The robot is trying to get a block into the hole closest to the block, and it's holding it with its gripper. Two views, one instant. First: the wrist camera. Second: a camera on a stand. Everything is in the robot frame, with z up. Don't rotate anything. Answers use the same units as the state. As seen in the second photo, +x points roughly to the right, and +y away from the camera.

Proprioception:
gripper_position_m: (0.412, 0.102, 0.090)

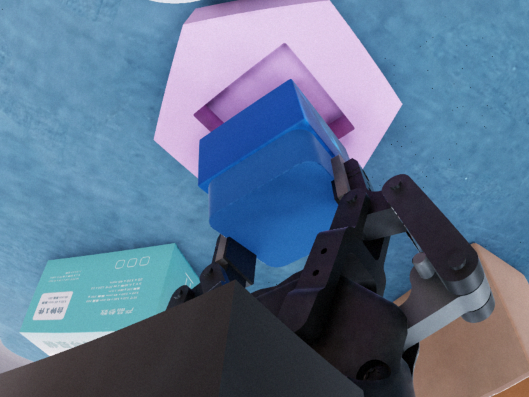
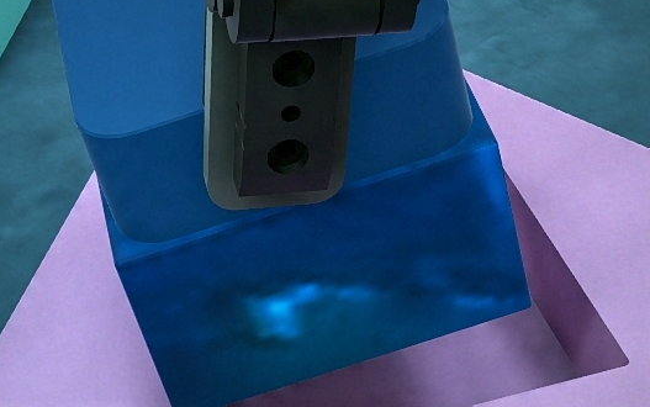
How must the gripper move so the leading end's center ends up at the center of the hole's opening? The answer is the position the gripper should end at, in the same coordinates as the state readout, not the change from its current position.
(0.424, 0.098, 0.083)
